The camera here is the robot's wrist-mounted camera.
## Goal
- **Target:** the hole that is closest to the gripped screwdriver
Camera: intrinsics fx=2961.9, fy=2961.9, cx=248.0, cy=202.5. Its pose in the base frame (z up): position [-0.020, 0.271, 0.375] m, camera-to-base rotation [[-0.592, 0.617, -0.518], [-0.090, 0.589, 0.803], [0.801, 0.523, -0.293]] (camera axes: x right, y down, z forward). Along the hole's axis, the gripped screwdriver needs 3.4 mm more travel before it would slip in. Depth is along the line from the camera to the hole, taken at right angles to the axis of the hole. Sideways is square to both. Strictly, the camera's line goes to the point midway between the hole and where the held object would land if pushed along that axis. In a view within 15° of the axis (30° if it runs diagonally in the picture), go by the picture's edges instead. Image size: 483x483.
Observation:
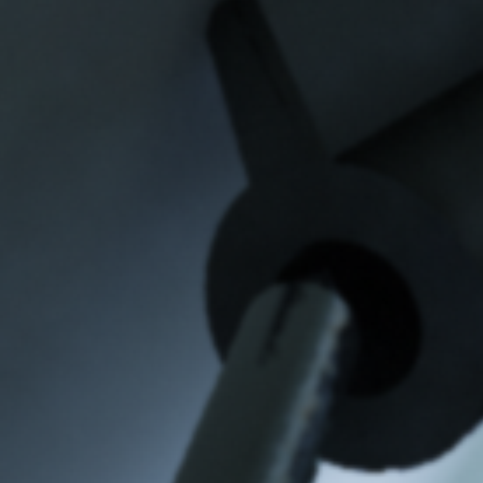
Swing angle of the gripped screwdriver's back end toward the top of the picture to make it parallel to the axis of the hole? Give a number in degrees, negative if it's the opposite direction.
15

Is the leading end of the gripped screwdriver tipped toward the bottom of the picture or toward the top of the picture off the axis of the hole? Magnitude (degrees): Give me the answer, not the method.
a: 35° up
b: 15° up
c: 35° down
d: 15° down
b

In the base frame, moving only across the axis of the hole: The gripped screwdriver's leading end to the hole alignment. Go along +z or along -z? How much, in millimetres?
+z, 2 mm

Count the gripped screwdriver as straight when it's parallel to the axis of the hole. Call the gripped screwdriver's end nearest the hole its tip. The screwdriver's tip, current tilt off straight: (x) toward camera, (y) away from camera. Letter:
y

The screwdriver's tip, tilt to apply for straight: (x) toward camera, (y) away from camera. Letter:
x

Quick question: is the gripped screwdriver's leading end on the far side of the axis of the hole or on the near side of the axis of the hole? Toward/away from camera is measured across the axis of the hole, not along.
near side

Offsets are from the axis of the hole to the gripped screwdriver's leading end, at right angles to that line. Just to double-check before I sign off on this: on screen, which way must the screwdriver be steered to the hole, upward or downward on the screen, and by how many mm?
Downward, 4 mm

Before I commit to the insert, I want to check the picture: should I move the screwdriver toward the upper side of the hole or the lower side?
Move it toward the lower side in the picture.

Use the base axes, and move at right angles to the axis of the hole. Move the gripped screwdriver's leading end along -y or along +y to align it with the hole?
+y

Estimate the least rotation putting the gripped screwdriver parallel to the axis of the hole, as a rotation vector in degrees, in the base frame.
[9, 17, 4]

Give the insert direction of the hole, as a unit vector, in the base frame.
[-0.90, 0.44, 0.00]

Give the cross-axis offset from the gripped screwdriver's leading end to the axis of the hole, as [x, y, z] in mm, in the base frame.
[2.0, 3.9, 2.3]
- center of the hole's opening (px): [346, 319]
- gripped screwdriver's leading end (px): [324, 275]
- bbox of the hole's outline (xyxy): [273, 239, 421, 397]
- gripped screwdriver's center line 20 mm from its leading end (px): [284, 384]
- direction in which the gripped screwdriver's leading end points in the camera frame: [0.17, -0.39, 0.90]
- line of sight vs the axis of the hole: 34°
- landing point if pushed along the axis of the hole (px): [343, 263]
